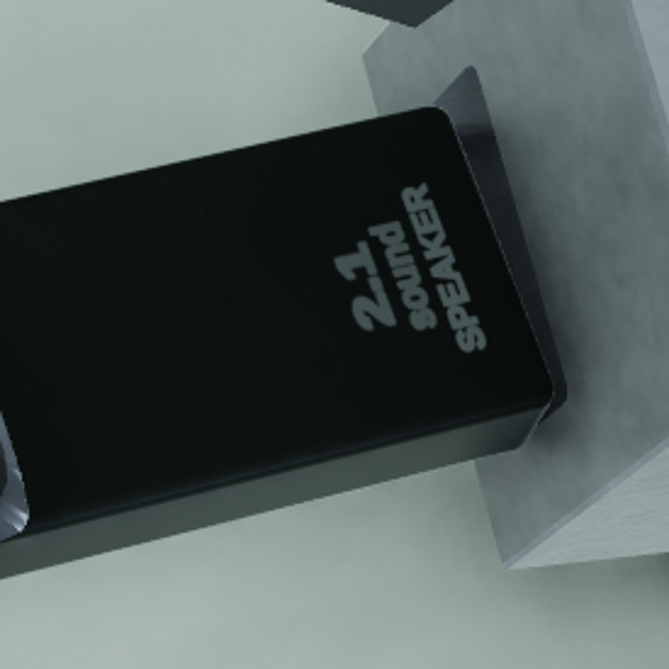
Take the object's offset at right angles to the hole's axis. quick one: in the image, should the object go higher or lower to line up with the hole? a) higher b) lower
a
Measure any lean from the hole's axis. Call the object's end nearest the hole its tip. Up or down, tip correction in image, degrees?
Down 9.1°
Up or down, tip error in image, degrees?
Up 9.1°
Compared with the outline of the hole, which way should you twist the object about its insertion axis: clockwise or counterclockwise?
Twist it clockwise.
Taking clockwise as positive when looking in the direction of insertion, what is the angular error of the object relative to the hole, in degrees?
-3.1°
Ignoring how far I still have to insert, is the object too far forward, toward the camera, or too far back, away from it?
It's too far forward.
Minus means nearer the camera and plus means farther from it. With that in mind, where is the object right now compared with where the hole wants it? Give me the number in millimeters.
-6 mm
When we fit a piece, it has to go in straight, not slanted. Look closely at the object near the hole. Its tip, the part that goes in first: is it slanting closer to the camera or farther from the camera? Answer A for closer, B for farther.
A
